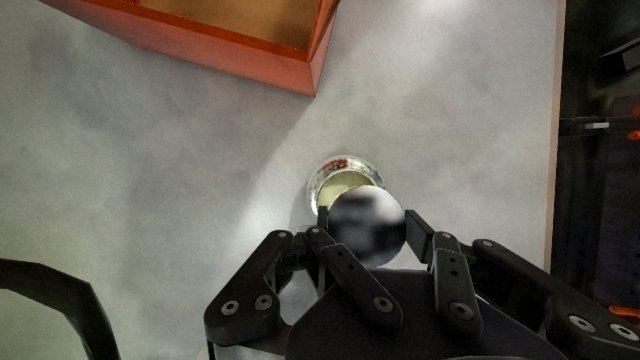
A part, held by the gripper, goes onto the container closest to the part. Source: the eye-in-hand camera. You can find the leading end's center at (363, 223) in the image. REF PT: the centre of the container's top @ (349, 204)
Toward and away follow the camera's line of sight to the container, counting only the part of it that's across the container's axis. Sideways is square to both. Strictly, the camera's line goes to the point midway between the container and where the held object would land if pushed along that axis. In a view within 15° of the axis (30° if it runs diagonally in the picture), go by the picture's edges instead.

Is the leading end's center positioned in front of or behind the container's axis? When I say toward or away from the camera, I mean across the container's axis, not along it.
Behind

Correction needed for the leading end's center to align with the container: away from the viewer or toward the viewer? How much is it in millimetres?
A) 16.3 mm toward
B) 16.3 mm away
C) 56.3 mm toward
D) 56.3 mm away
A

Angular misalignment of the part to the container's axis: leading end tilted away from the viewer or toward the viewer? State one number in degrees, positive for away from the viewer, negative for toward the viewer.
12.9

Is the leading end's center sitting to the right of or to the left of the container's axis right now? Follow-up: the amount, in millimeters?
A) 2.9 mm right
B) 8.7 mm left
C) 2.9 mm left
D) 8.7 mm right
A

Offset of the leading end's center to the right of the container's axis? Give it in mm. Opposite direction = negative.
2.9

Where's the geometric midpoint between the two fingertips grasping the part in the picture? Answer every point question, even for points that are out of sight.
(363, 216)

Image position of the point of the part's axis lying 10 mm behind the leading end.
(365, 225)

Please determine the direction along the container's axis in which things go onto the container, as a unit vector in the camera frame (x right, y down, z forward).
[0.01, -0.17, 0.99]

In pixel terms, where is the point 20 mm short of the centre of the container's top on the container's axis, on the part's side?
(353, 211)

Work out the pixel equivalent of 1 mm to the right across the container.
1.2

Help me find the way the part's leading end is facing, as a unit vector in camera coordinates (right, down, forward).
[0.02, 0.07, 1.00]

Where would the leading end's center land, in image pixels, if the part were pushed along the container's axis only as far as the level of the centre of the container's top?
(360, 218)

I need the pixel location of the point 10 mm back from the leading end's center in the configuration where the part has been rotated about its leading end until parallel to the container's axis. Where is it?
(365, 228)
